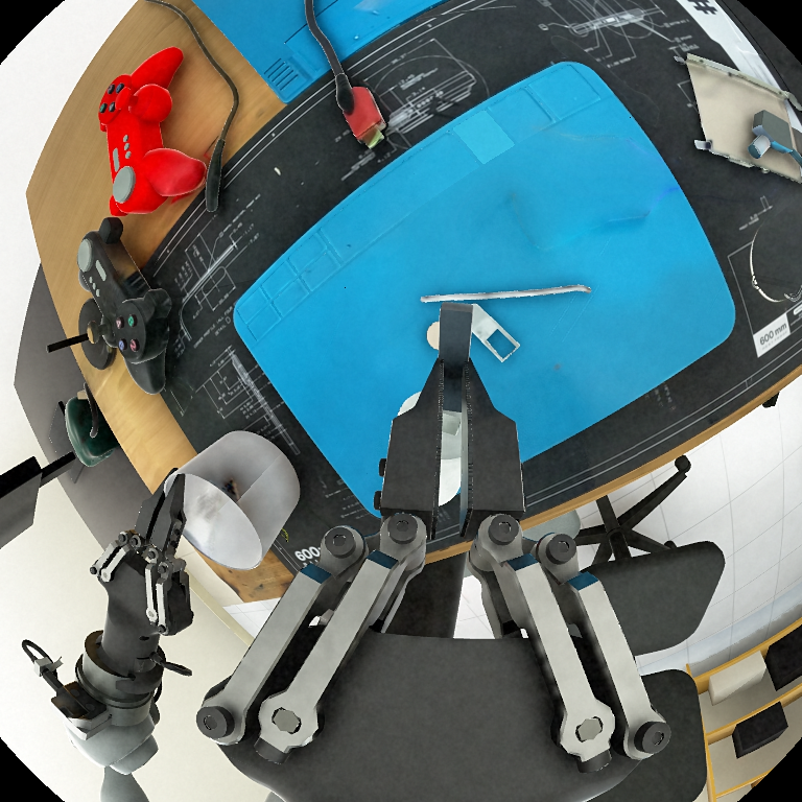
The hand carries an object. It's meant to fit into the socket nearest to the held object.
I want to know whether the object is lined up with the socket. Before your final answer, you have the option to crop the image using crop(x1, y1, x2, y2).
crop(370, 330, 510, 470)
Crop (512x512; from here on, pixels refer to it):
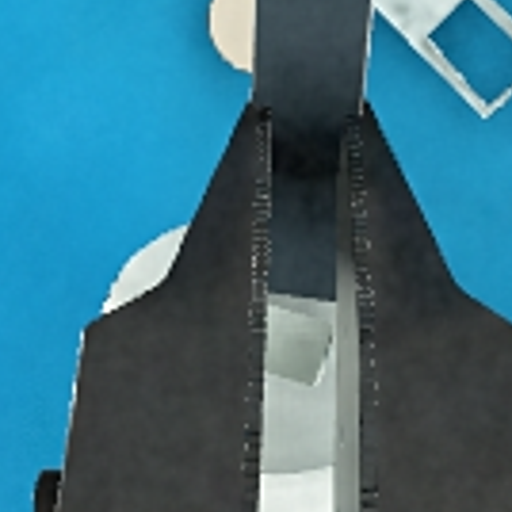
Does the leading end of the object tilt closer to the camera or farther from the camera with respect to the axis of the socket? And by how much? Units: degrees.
Farther, 3 degrees
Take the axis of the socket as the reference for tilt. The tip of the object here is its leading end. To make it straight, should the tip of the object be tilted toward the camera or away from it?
The tip should be tilted 3° toward the camera.
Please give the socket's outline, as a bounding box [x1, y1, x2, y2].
[185, 286, 336, 388]
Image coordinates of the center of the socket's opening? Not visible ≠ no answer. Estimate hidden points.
(261, 336)
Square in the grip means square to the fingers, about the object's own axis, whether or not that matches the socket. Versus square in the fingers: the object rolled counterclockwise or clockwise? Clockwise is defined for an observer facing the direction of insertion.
Clockwise
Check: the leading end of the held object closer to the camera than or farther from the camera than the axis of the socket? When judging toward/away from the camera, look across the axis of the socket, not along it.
Farther
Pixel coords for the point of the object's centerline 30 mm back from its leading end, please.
(307, 83)
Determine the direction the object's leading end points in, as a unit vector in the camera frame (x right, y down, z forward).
[0.06, 0.61, 0.79]
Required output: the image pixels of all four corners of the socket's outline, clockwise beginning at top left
(207, 286), (336, 324), (318, 388), (185, 348)
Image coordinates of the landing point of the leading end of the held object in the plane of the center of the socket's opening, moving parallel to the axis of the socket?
(285, 315)
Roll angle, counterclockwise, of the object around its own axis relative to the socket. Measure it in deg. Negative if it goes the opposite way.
+4
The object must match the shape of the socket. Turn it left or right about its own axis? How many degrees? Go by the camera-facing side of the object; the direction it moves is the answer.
Left, 4 degrees
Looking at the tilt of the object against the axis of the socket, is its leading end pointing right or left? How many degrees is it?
Right, 7 degrees
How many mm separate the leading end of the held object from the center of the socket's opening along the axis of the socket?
6 mm
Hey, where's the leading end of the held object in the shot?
(294, 282)
